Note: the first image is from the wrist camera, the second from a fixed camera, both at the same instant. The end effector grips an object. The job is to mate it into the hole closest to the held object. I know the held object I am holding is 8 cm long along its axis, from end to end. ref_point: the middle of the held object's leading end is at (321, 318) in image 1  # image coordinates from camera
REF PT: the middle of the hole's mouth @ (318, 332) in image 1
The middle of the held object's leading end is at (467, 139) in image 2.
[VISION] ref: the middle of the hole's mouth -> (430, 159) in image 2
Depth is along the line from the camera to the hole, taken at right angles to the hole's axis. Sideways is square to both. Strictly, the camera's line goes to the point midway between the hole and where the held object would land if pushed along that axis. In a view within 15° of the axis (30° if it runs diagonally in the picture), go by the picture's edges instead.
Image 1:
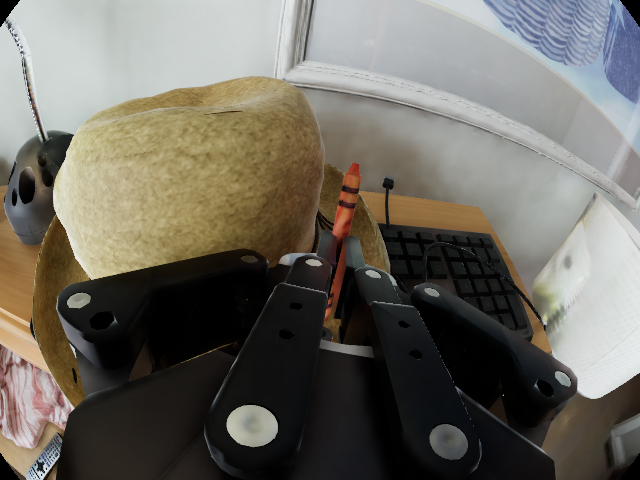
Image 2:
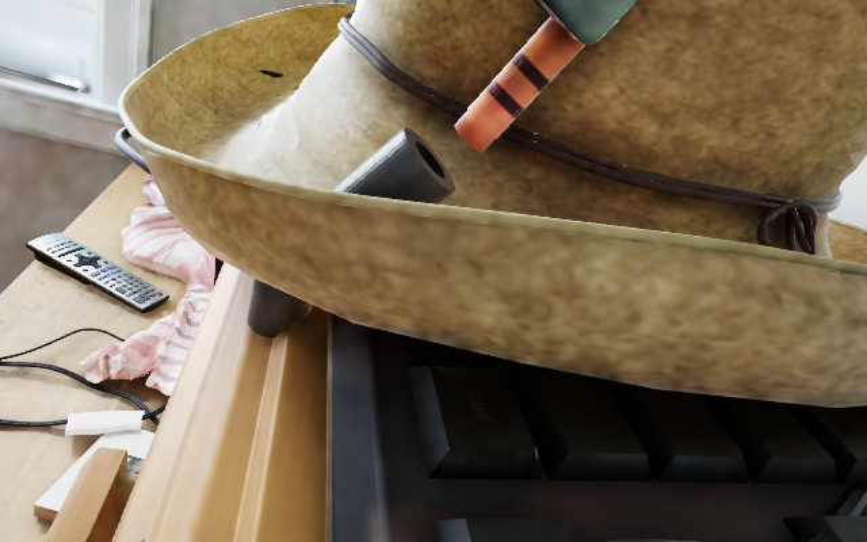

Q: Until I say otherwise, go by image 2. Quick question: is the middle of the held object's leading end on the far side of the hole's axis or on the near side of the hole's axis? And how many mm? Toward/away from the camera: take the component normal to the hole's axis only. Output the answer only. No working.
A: 0.3 mm to the far side
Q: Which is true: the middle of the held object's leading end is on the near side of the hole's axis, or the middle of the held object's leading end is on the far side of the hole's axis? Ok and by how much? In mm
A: 0.3 mm to the far side
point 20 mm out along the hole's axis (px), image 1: (325, 299)
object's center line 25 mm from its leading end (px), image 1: (330, 277)
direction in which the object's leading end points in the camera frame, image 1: [-0.18, 0.92, 0.34]
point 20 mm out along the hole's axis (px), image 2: (510, 93)
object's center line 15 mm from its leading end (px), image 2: (522, 80)
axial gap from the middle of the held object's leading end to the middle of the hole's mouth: 8.2 mm
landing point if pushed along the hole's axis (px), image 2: (435, 165)
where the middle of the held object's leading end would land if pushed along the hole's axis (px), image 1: (318, 330)
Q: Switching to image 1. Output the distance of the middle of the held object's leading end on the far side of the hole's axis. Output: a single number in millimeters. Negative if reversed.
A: 1.6
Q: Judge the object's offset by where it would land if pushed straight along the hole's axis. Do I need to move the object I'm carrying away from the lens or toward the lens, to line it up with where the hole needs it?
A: I need to move it toward the lens.
